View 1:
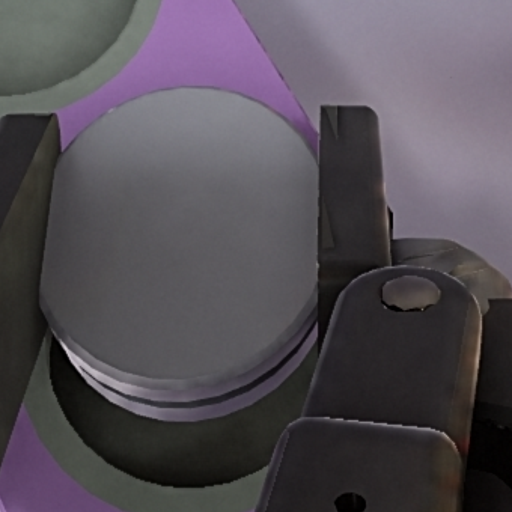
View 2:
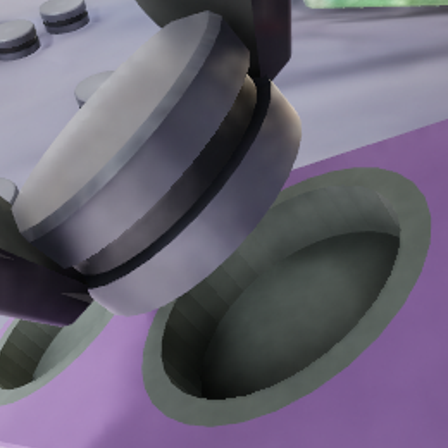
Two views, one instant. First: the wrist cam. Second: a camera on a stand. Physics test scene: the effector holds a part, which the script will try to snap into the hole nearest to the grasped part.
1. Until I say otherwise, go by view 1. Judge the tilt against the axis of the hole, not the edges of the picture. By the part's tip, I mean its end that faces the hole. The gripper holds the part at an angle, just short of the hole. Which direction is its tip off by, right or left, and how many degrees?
Right, 6 degrees
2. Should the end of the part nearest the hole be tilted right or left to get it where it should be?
left
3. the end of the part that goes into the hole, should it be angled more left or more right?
left
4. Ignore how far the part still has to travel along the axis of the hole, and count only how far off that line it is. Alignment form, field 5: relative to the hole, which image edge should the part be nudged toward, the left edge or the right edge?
Right edge
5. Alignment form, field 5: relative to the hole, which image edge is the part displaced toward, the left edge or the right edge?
Left edge
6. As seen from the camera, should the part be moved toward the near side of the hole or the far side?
near
